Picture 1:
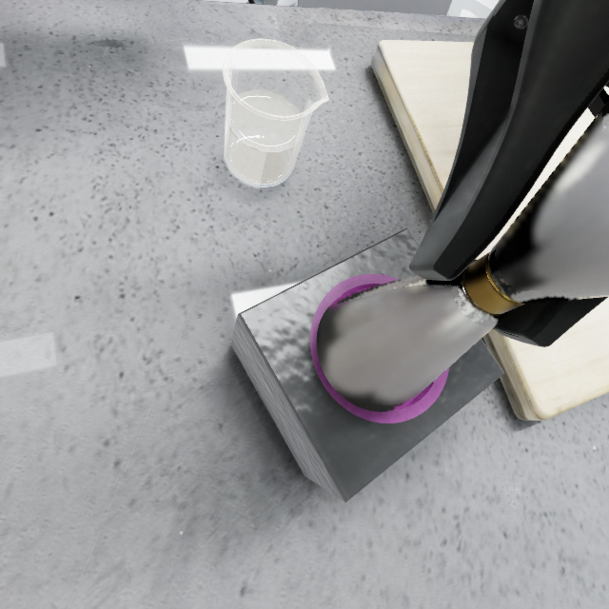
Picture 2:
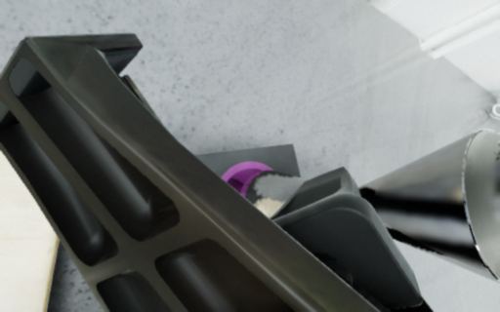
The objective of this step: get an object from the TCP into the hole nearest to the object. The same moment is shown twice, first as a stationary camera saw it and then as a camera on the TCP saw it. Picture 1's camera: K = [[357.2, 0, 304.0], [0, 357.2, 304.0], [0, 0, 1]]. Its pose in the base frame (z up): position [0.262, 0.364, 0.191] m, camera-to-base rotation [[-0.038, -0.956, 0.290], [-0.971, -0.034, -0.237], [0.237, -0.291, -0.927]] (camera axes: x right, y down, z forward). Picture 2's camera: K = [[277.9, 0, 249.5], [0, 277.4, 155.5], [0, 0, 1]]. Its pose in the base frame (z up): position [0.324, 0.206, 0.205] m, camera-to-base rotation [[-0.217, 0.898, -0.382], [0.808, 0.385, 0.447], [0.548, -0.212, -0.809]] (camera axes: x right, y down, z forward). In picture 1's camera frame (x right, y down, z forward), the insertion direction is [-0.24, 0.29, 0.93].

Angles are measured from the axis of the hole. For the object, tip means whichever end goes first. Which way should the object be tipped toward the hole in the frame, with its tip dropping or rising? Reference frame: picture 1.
rising

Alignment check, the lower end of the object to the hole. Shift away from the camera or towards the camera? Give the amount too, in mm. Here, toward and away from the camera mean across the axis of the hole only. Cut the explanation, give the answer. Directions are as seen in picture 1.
away, 7 mm

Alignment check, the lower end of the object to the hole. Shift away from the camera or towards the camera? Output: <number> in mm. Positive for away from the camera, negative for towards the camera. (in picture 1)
7

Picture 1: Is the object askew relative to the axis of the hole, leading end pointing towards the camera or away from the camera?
towards

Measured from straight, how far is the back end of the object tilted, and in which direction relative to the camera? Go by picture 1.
5°, away from the camera
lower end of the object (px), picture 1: (374, 347)
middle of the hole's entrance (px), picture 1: (383, 344)
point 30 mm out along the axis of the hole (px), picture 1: (423, 326)
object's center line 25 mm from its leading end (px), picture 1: (410, 328)
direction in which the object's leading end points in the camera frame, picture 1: [-0.29, 0.35, 0.89]
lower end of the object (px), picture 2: (271, 208)
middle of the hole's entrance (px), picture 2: (255, 209)
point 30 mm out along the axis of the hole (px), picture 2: (287, 206)
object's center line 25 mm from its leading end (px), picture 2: (296, 207)
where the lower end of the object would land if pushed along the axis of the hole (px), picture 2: (265, 208)
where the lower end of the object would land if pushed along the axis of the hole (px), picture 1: (368, 350)
